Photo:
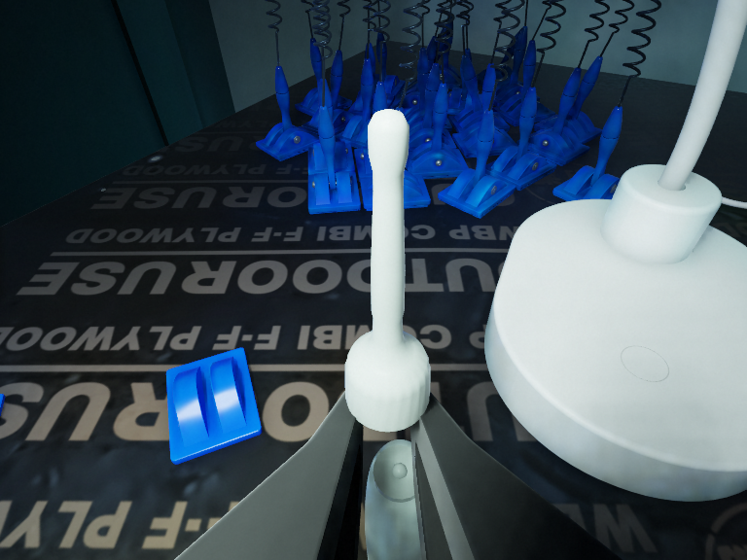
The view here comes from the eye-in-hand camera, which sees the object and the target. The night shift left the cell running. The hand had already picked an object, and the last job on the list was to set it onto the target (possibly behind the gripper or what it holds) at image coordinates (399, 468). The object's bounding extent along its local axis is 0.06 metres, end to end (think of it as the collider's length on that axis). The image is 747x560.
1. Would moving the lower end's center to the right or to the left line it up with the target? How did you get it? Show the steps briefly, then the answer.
Lower end at x=387, y=393, target at x=399, y=468
Gap along the axis ≈ 27.1 mm
Pushed straight on, it lands at x=386, y=450
Its miss has a component of 13.3 px to the left
Scale that way ≈ 3.92 px/mm
Offset = 13.3 / 3.92 = 3.4 mm
Answer: right
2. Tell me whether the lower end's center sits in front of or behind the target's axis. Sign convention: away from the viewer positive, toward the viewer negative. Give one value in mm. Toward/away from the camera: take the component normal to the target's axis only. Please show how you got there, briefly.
Lower end at x=387, y=393, target at x=399, y=468
Gap along the axis ≈ 27.1 mm
Pushed straight on, it lands at x=386, y=450
Its miss has a component of 16.8 px away from the viewer
Scale that way ≈ 3.87 px/mm
Offset = 16.8 / 3.87 = 4.3 mm
Answer: +4.3
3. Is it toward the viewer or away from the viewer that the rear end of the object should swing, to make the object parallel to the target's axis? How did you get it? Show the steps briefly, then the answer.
If it were straight, the object would be seen about 32° from end-on
It's seen about 34° from end-on
Its rear end leans 34 - 32 = 2° away from the viewer, so its lower end points toward the viewer
Answer: toward
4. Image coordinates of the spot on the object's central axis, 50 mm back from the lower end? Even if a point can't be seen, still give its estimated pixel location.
x=388, y=187
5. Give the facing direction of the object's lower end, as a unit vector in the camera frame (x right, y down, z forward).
[0.02, 0.75, 0.66]
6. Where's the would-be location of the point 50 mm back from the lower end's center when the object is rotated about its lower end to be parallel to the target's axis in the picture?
x=388, y=193
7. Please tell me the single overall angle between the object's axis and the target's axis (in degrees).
2 deg
